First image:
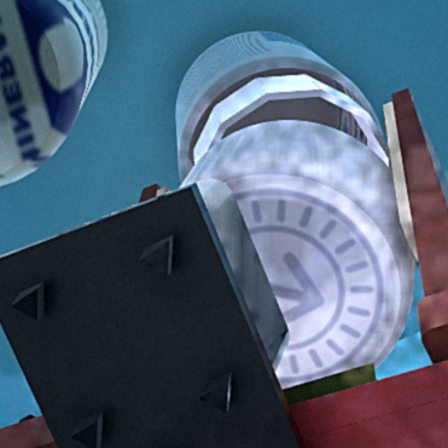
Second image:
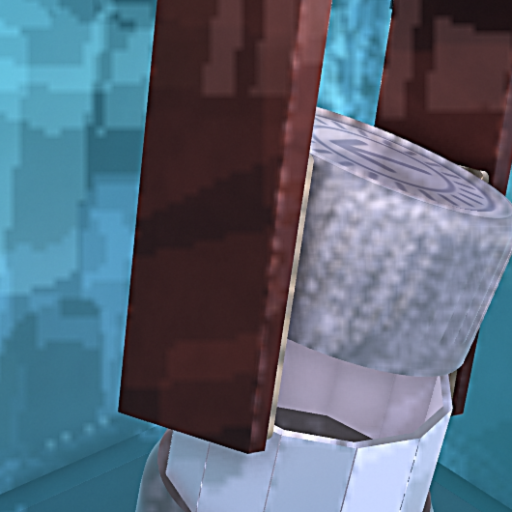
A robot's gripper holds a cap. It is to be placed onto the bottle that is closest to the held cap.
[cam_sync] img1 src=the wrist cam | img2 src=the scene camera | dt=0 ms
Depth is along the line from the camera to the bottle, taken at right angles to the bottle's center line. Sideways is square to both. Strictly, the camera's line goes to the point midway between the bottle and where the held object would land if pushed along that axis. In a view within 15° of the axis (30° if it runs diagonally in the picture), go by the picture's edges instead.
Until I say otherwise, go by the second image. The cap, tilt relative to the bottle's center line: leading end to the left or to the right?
Left

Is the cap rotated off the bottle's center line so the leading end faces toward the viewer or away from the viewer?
Toward

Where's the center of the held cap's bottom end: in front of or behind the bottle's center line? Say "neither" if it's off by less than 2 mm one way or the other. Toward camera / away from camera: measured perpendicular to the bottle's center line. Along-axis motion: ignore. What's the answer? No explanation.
Behind

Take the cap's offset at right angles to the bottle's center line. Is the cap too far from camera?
Yes
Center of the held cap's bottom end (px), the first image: (292, 236)
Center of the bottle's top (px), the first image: (297, 191)
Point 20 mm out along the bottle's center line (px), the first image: (313, 220)
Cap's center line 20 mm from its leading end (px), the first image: (278, 280)
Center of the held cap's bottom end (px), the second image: (320, 300)
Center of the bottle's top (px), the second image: (320, 365)
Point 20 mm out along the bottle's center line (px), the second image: (348, 248)
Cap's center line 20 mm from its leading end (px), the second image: (371, 180)
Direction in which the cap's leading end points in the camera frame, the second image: [-0.37, 0.89, 0.28]
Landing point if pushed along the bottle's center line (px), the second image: (311, 339)
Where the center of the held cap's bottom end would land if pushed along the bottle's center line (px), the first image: (287, 225)
